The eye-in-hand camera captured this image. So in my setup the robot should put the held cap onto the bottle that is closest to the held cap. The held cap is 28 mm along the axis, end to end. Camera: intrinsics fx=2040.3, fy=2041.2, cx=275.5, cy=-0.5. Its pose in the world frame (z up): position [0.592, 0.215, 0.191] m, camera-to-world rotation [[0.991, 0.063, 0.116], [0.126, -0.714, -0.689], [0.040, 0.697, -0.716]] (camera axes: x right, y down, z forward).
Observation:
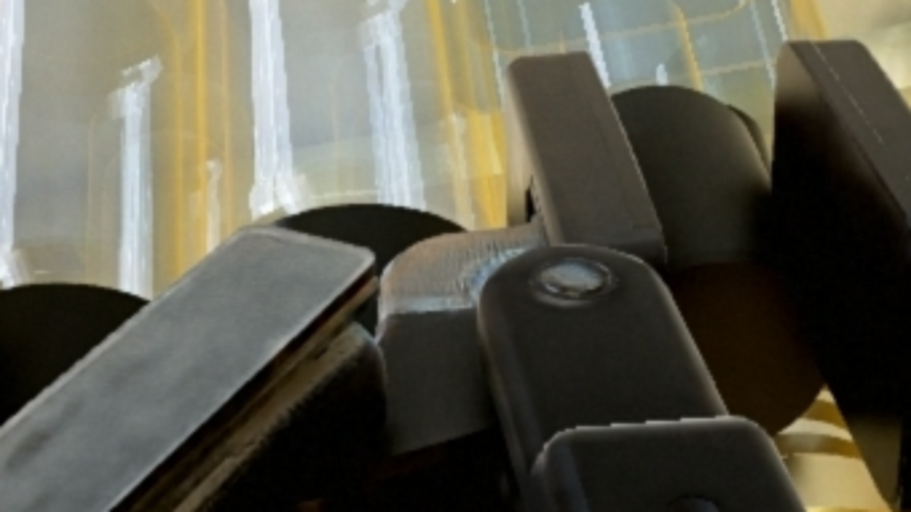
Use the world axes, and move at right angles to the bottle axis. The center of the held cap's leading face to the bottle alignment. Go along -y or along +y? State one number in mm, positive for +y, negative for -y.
-2.1
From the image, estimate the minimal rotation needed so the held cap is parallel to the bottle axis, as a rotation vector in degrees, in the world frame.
[17, 3, 0]
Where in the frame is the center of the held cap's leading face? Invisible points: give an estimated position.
(651, 177)
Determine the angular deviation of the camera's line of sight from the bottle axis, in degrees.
49°
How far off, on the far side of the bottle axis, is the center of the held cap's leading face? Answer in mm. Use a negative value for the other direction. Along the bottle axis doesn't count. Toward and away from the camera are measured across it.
-2.4
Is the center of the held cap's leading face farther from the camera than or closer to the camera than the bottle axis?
Closer
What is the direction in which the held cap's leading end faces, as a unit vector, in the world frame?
[0.06, -0.30, -0.95]
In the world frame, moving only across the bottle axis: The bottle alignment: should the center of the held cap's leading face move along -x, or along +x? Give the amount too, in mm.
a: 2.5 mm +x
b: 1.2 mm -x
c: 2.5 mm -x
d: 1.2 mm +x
d
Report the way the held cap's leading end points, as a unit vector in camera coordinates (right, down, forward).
[-0.02, -0.45, 0.89]
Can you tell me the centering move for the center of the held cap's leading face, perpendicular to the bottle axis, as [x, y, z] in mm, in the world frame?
[1.2, -2.1, 0.0]
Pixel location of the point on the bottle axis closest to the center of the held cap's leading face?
(658, 193)
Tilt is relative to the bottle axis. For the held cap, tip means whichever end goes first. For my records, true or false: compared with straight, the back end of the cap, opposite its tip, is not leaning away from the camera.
True
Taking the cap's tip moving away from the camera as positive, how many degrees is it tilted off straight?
17°
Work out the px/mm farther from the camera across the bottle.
7.0
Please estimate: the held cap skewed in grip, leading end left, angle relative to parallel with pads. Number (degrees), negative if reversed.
0
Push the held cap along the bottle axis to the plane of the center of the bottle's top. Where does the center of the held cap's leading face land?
(635, 106)
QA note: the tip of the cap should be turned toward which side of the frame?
Right
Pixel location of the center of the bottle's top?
(641, 122)
